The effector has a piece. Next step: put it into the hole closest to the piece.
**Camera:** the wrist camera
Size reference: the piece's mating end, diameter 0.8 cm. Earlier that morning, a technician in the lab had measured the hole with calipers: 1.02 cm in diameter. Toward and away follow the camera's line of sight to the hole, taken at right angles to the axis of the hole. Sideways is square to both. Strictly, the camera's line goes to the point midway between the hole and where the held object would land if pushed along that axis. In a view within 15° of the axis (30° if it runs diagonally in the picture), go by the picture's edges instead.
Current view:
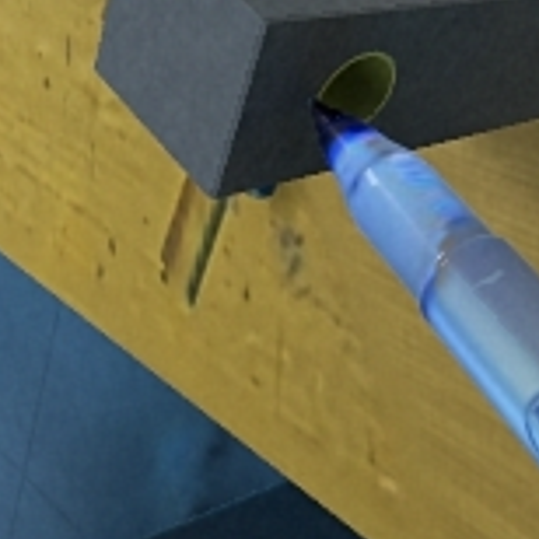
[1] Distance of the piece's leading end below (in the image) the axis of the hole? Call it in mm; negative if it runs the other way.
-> 3.7

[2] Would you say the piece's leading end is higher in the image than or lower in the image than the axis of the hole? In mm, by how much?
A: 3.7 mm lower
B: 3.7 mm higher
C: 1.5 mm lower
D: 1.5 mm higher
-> A

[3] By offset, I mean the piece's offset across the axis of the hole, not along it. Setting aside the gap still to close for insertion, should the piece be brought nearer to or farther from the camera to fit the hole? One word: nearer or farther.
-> farther

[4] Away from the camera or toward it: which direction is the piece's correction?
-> Away from the camera.
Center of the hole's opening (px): [355, 94]
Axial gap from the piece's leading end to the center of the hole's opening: 0.1 mm
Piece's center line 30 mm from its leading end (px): [477, 292]
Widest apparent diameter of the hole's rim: 93 px
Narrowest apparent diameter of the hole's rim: 53 px
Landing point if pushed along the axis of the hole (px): [310, 99]

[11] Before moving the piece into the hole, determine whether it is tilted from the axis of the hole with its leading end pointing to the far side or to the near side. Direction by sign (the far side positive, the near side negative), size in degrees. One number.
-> 6
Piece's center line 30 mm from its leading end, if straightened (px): [505, 286]
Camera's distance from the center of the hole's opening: 11.4 cm

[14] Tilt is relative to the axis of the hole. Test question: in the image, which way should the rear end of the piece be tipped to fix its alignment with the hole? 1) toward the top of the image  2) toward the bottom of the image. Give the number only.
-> 1

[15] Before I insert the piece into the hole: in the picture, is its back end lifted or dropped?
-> Dropped
